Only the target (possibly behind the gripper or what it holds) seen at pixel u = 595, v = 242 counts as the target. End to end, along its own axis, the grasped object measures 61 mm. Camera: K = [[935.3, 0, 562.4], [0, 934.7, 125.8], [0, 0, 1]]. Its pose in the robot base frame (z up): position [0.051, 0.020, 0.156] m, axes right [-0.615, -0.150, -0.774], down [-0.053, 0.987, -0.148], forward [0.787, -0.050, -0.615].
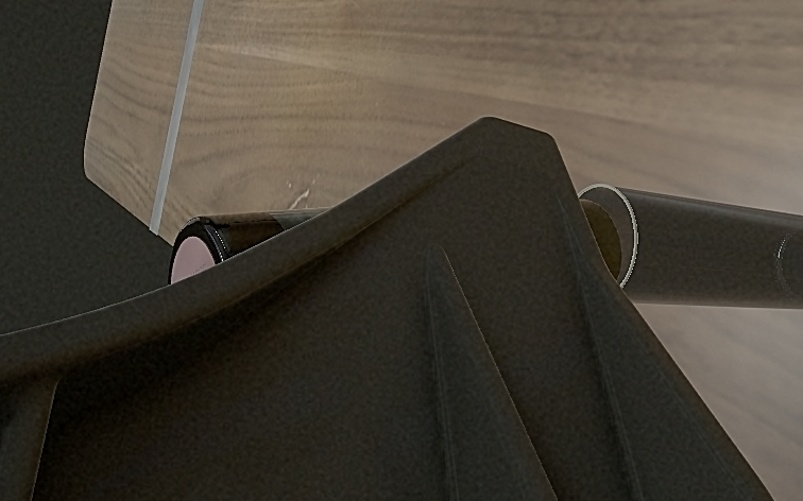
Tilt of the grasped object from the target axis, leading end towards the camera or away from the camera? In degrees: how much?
4° away
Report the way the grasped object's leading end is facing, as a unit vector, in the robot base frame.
[0.09, -0.15, -0.99]
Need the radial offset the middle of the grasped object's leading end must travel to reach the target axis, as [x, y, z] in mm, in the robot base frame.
[2.6, -1.1, 0.0]
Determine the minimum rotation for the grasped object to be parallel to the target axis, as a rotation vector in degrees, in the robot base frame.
[8, 5, 0]
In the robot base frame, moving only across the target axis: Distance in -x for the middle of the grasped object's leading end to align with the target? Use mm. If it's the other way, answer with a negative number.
-3
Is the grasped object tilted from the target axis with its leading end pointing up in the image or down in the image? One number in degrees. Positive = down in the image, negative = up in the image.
-9
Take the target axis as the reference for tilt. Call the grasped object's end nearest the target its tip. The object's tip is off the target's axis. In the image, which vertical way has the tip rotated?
Up
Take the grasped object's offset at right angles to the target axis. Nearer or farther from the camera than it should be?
nearer
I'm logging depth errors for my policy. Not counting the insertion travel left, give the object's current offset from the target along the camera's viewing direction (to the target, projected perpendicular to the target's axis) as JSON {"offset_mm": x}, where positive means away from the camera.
{"offset_mm": -2}
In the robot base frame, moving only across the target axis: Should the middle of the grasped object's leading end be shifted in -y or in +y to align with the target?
-y
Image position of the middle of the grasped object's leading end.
[586, 250]
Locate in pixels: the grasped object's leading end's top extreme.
[585, 198]
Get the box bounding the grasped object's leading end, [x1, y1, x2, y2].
[551, 198, 623, 302]
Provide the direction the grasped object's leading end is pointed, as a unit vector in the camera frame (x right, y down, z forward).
[0.73, 0.00, 0.68]
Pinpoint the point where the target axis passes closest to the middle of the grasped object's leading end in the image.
[576, 240]
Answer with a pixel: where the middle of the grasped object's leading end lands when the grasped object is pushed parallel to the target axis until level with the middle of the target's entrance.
[604, 251]
